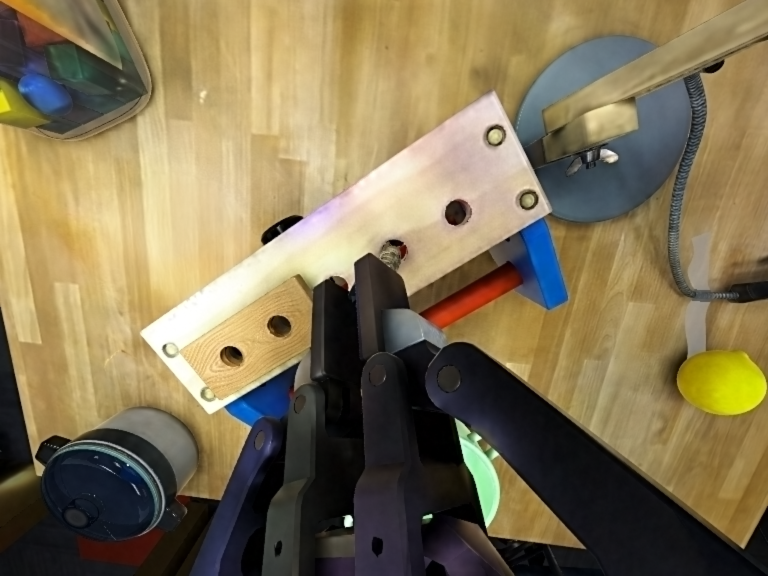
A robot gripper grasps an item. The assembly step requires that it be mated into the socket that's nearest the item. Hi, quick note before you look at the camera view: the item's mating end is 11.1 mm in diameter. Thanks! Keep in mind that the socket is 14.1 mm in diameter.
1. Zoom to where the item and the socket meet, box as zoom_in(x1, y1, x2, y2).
zoom_in(350, 200, 450, 300)
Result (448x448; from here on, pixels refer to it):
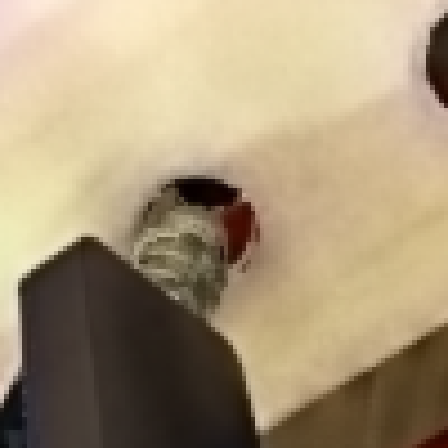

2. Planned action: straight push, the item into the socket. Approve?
Not yet. Tilt the item's tail end 10 degrees to the right and 17 degrees toward the top of the picture, pivoting on its leading end. Then guide it straight in.
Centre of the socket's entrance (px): [199, 233]
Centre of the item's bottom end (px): [194, 234]
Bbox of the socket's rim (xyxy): [144, 176, 254, 288]
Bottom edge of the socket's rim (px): [199, 289]
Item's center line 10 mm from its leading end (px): [179, 266]

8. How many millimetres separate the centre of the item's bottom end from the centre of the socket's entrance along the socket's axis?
Unclear from nearly end-on: about 0 to 6 mm. A look from the side would help.
